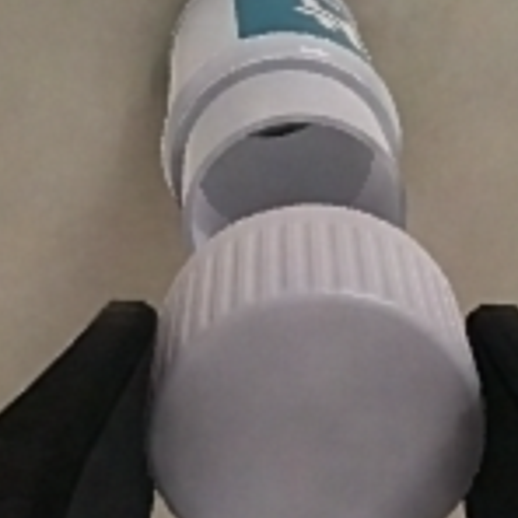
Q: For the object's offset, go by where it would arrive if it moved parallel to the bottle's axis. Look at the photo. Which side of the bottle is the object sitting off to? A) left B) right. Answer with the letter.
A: A
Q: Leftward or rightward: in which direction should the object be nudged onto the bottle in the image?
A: Rightward
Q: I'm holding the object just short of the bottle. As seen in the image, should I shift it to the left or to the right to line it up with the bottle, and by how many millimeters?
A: To the right, 1.1 mm
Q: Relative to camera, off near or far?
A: Far
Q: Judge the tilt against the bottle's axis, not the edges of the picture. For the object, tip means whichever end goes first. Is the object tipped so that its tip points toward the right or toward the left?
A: Its tip points toward the right.
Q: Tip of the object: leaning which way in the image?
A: Right
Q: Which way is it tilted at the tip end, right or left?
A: right
